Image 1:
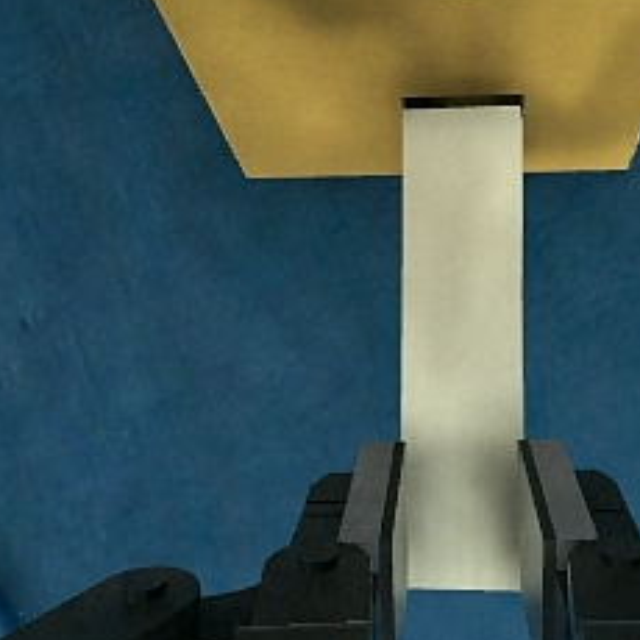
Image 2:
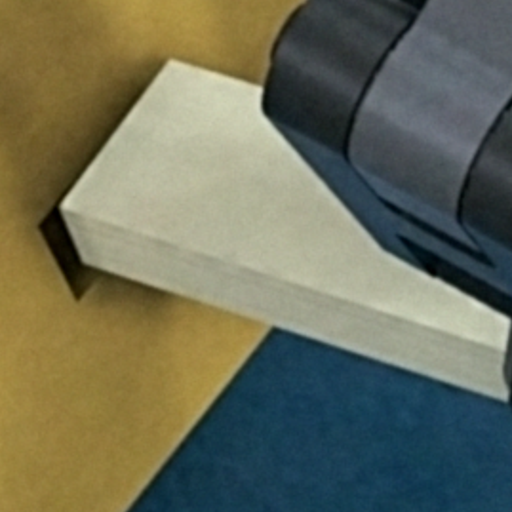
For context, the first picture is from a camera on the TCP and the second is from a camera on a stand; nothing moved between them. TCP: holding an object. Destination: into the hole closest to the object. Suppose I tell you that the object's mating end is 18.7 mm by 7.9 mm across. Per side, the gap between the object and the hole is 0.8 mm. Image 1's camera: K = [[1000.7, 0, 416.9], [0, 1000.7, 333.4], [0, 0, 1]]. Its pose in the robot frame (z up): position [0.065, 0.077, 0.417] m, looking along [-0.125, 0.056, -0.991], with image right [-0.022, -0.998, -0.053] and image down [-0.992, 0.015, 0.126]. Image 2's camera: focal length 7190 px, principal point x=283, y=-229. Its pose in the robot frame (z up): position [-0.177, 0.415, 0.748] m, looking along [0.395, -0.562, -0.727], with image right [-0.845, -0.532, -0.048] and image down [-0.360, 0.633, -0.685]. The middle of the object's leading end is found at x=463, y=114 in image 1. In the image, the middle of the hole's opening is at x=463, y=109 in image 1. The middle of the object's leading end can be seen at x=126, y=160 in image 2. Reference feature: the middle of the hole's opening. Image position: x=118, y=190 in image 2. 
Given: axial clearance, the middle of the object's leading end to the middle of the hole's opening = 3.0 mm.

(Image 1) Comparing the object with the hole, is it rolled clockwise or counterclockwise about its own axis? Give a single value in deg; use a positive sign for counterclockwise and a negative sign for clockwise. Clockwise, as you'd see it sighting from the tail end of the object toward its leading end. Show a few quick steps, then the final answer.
Across its leading end, its midline runs from x=406, y=116 to x=521, y=112
Matched to the hole, that would run from x=406, y=115 to x=521, y=114
So it's rolled about 5° counterclockwise
So: +5
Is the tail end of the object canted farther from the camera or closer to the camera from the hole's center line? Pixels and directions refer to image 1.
Farther
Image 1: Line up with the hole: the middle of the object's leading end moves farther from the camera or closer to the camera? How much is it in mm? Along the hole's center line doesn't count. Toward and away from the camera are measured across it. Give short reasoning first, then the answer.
Image 1: leading end at x=463, y=114, hole at x=463, y=109
Image 2: leading end at x=126, y=160, hole at x=118, y=190
Let g be the gap along the axis, d the offset away from image 1's camera, and s the offset to the right in image 1
s ≈ 0.0 mm
In image 1 it looks 0.8 mm out along the axis: 0.88 g + 0.47 d = 0.8
In image 2 it looks -2.7 mm across the axis (down is positive): 0.69 d - 0.73 s = -2.7
Solving: g = 3.0 mm, d = -3.9 mm
So: Farther, 3.9 mm
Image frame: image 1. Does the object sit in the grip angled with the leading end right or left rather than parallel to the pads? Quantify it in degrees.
Right, 1°
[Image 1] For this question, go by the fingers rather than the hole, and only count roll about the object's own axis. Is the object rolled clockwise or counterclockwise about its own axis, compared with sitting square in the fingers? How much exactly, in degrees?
Counterclockwise, 6°
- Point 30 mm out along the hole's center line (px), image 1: x=465, y=279
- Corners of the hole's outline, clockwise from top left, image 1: x=400, y=97, x=525, y=94, x=522, y=121, x=404, y=124
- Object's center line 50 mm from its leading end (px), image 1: x=463, y=423
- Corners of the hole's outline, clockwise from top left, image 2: x=159, y=78, x=198, y=155, x=77, y=303, x=36, y=225
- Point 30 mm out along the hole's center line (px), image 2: x=371, y=225
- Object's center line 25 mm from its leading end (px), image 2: x=351, y=231
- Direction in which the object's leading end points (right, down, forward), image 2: [-0.81, -0.22, 0.54]
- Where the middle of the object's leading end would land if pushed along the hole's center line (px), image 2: x=102, y=157
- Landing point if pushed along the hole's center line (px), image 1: x=463, y=98
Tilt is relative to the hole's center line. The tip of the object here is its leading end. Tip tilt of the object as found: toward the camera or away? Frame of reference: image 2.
As found, the tip is tilted 8° toward the camera.
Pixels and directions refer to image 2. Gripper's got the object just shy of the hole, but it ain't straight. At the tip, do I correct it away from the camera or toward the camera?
Away
